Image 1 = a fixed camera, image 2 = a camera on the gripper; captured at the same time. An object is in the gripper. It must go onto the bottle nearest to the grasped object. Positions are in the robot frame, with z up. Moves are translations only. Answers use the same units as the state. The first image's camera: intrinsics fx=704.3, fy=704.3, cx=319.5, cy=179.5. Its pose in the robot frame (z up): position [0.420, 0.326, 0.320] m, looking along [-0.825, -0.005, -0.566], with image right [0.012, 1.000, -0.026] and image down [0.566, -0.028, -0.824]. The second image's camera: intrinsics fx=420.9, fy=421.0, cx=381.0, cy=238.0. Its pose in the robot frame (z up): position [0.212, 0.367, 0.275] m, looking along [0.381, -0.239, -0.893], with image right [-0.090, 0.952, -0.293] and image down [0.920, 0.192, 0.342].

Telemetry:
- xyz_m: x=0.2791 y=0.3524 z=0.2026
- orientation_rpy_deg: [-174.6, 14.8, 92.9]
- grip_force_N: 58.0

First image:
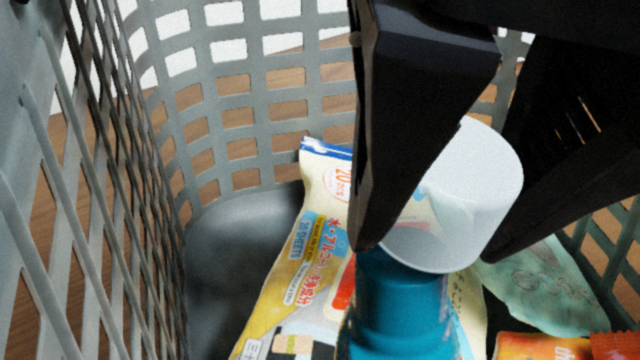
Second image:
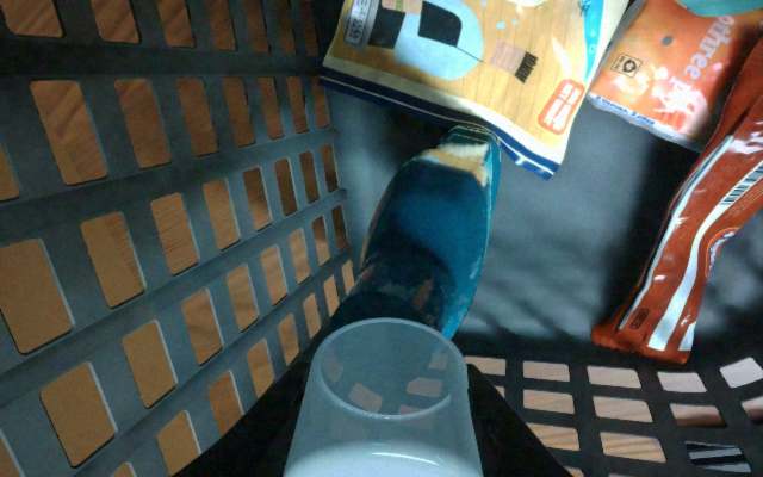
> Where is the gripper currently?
x=0.2791 y=0.3524 z=0.2026
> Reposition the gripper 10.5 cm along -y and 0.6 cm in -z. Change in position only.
x=0.0000 y=-0.1050 z=-0.0060
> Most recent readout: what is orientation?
[-174.6, 14.8, 92.9]
